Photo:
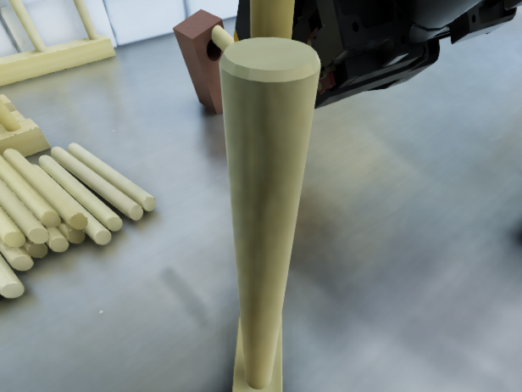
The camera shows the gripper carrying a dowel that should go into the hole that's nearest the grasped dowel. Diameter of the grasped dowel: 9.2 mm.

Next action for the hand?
Tilt the dowel's tail end 8 degrees up in the image and 5 degrees closer to the camera, pivoting on its leading end. Shift the dowel 8.1 mm down in the image and 3.3 mm farther from the camera. Then push it straight in.
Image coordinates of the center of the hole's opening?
[214, 50]
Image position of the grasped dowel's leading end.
[216, 34]
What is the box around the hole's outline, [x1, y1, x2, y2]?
[206, 38, 221, 61]
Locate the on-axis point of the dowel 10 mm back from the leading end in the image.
[224, 41]
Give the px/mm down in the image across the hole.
1.9
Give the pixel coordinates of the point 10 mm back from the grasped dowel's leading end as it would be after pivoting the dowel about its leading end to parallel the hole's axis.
[224, 38]
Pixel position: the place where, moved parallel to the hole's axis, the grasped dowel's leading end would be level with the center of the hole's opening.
[213, 32]
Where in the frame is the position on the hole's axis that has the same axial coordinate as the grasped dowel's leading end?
[217, 52]
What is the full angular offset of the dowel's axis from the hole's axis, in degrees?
10 degrees
